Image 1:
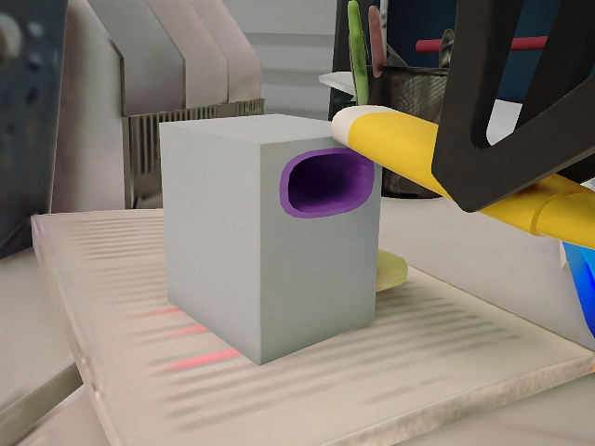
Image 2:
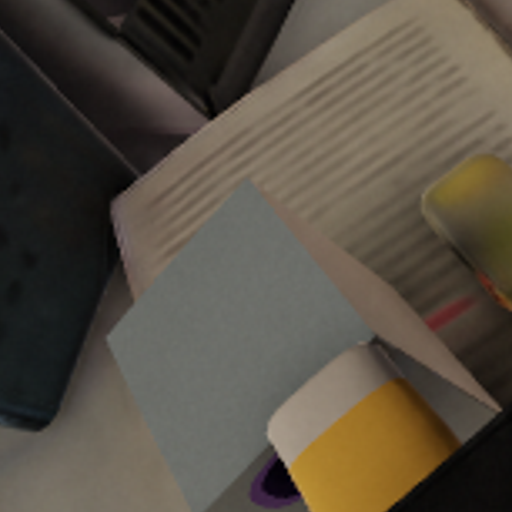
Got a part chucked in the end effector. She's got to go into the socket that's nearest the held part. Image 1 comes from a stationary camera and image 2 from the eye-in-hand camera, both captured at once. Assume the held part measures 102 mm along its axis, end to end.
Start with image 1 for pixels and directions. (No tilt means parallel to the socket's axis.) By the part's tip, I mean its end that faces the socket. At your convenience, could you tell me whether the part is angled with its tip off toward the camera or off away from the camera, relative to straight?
Away

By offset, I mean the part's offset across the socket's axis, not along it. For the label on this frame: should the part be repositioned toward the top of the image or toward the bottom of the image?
Bottom

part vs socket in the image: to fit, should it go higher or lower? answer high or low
low

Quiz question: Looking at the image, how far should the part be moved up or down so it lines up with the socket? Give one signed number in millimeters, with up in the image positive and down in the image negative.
-19.2 mm

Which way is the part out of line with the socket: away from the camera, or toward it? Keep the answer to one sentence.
It is out of line away from the camera.

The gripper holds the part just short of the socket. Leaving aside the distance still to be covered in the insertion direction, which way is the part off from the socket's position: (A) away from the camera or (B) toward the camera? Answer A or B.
A

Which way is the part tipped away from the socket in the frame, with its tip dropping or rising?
rising

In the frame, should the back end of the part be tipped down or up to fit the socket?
up

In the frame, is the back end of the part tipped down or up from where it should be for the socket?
down
